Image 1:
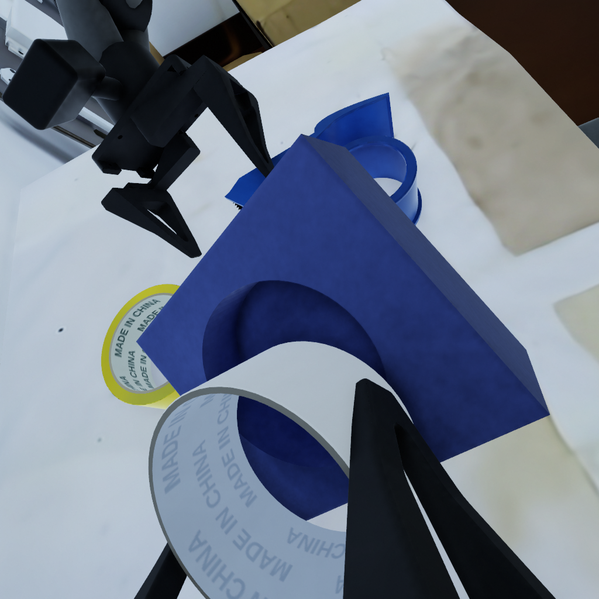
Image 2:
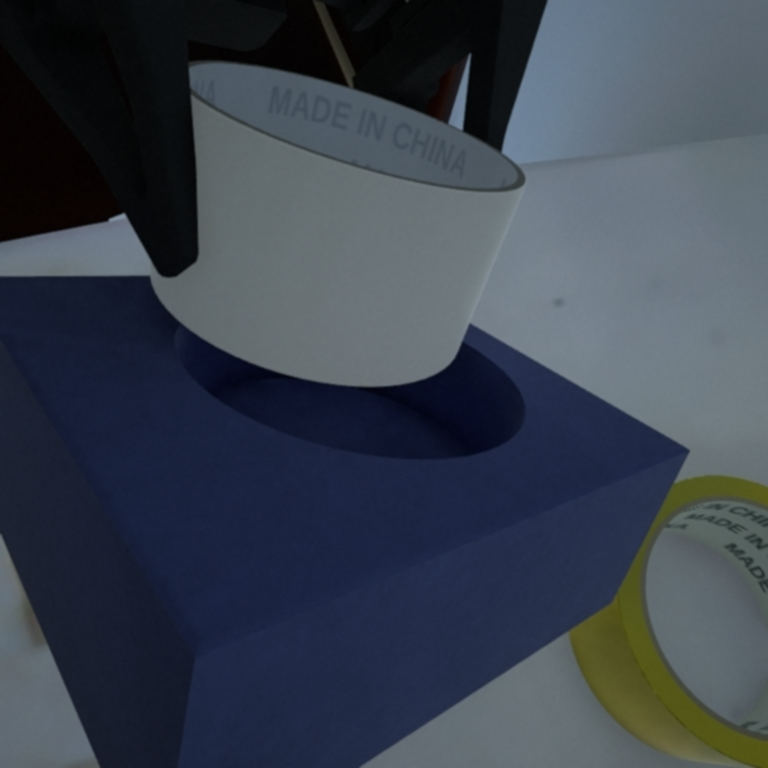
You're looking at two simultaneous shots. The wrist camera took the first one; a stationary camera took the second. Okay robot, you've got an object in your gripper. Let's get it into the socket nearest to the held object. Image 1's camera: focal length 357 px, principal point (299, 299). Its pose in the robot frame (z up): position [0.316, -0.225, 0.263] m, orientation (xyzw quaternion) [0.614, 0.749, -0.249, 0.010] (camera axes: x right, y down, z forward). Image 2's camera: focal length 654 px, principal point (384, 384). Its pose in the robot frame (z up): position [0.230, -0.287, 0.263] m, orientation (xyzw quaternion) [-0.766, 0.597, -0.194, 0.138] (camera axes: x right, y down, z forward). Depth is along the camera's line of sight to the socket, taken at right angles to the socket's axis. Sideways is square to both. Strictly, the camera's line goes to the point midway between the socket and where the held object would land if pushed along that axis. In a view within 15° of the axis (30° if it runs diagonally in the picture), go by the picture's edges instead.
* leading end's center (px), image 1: (315, 440)
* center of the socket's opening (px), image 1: (285, 379)
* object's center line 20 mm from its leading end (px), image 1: (290, 470)
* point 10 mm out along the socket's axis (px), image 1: (273, 391)
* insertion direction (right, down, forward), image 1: [0.40, -0.28, 0.87]
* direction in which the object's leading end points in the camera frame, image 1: [0.46, -0.16, 0.87]
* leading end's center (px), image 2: (313, 296)
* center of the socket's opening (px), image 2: (356, 360)
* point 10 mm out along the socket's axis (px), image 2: (366, 321)
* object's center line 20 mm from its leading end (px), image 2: (331, 224)
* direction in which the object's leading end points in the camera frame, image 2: [-0.28, 0.81, 0.52]
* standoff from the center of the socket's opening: 0.57 cm
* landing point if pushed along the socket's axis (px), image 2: (309, 316)
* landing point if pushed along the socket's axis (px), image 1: (320, 432)
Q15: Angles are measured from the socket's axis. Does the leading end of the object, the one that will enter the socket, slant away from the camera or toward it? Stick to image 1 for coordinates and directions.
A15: away
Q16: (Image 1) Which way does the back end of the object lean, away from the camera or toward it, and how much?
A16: Toward the camera, 4 degrees.
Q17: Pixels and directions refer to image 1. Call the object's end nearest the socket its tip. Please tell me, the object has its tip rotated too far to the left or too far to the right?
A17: Too far to the right.
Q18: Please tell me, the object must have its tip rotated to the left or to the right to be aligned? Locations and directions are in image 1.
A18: To the left.
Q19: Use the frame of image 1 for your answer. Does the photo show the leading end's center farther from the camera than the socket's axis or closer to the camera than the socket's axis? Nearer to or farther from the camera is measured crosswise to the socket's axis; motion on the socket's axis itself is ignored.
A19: farther
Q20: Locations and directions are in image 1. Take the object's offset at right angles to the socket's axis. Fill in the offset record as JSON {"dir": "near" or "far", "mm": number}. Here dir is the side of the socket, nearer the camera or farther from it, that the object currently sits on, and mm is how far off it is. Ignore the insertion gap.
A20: {"dir": "far", "mm": 9.9}
